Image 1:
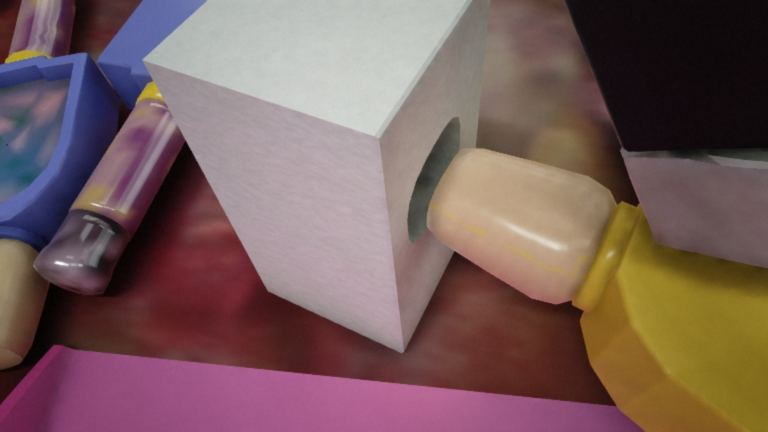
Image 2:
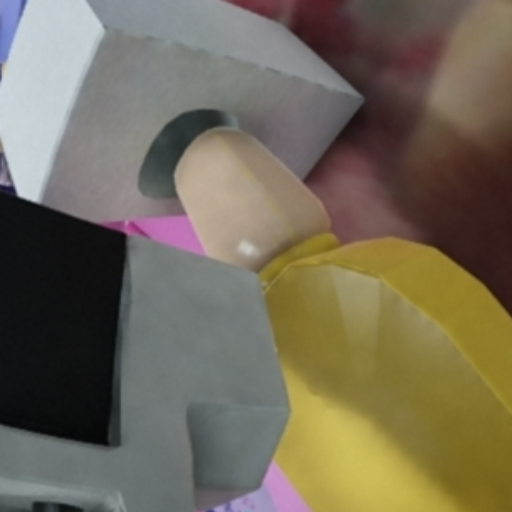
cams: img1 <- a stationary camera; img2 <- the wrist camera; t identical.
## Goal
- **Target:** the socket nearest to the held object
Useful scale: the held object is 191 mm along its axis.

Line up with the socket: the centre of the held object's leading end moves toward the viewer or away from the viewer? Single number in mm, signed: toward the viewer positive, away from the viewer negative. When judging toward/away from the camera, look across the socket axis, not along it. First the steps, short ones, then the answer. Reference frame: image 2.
Image 2: leading end at (206, 153), socket at (188, 156)
Image 1: leading end at (442, 187), socket at (435, 180)
Let g be the gap along the axis, d the offset away from image 2's camera, and s the offset to the right in image 2
s ≈ 4.0 mm
In image 2 it looks 2.0 mm out along the axis: 0.79 g + 0.61 d - 0.01 s = 2.0
In image 1 it looks 0.9 mm across the axis (down is positive): 0.95 d - 0.31 s = 0.9
Solving: g = 0.8 mm, d = 2.3 mm
Final answer: +2.3

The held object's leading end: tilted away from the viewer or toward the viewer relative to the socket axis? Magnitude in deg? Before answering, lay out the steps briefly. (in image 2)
If it were straight, the held object would be seen about 54° from end-on
It's seen about 58° from end-on
Its rear end leans 58 - 54 = 4° away from the viewer, so its leading end points toward the viewer
Final answer: Toward, 4°
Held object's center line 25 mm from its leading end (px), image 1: (546, 232)
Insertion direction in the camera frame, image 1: [-0.89, -0.34, 0.31]
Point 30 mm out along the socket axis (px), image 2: (254, 248)
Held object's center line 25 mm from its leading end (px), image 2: (262, 230)
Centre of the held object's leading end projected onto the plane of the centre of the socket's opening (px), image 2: (204, 151)
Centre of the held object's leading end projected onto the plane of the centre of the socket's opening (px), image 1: (438, 186)

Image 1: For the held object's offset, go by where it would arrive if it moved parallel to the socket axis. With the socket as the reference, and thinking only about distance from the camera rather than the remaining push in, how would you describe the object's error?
Further from the camera than the target

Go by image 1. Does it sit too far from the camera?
Yes.
